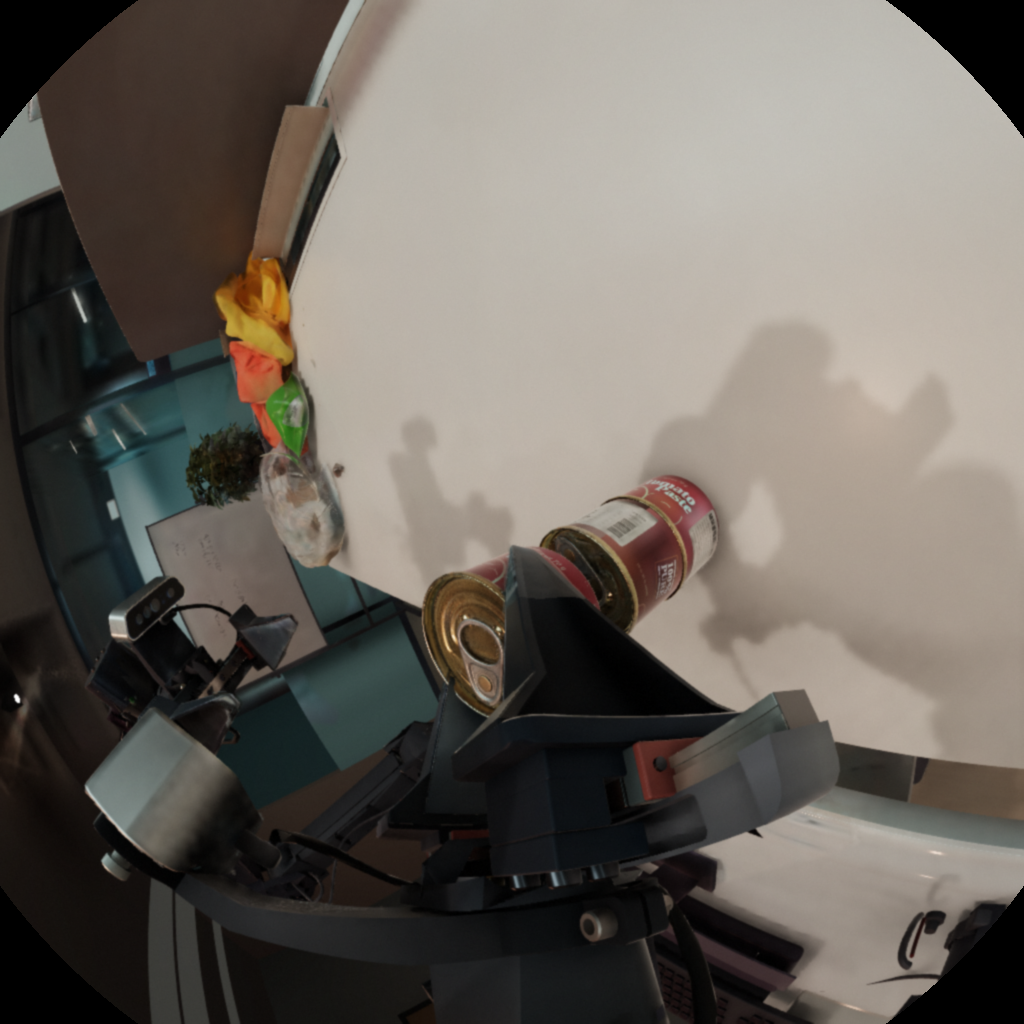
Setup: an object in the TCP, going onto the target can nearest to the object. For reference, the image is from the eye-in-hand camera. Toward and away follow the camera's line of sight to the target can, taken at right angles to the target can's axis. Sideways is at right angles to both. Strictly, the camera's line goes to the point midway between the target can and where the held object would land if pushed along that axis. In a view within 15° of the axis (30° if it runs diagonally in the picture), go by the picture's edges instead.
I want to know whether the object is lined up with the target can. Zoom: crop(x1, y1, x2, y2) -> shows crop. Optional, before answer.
crop(420, 430, 730, 740)
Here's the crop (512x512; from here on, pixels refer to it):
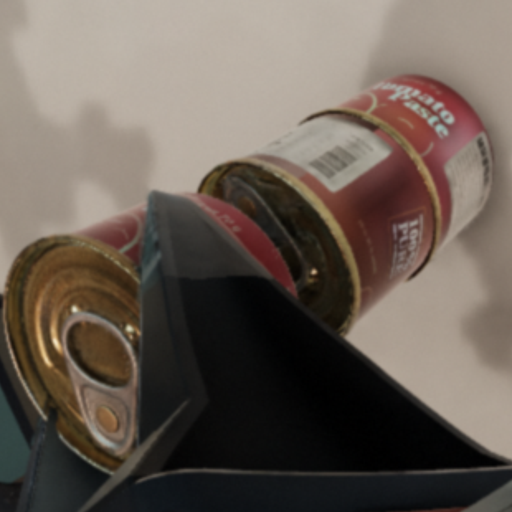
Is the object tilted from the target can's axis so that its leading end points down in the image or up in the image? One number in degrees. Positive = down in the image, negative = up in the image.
1
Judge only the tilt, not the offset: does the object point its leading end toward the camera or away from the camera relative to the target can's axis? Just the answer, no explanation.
away
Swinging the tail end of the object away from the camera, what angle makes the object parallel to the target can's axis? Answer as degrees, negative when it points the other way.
16
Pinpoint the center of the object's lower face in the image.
(208, 298)
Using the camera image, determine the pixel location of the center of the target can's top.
(266, 262)
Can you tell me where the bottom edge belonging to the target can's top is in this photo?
(327, 352)
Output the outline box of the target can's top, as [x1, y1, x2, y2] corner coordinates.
[192, 160, 354, 356]
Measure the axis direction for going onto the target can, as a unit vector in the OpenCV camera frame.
[0.76, -0.35, 0.54]
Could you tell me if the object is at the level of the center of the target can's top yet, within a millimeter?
no
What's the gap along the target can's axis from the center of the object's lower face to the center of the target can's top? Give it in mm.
19.6 mm
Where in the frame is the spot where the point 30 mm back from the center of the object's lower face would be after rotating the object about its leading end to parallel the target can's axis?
(107, 363)
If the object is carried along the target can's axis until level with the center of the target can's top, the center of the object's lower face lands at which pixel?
(265, 260)
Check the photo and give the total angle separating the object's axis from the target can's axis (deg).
16°
